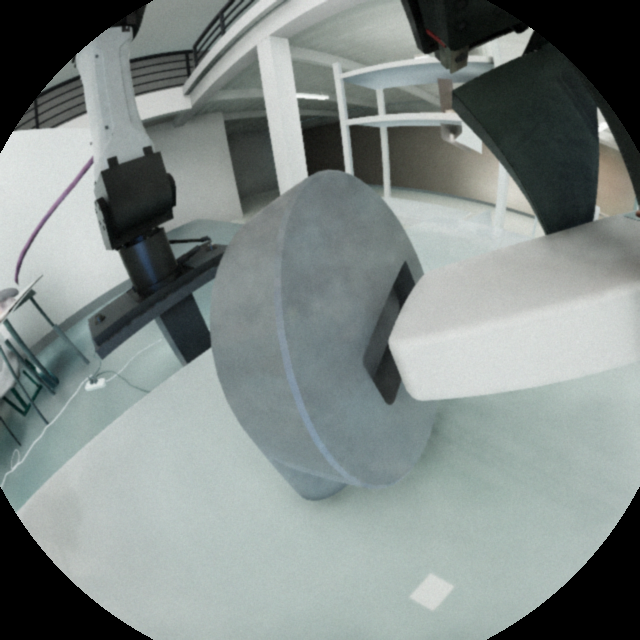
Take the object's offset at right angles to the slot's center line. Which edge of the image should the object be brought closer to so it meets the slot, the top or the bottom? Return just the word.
top
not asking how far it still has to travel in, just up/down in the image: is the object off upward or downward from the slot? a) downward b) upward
a
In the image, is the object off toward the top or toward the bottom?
Bottom
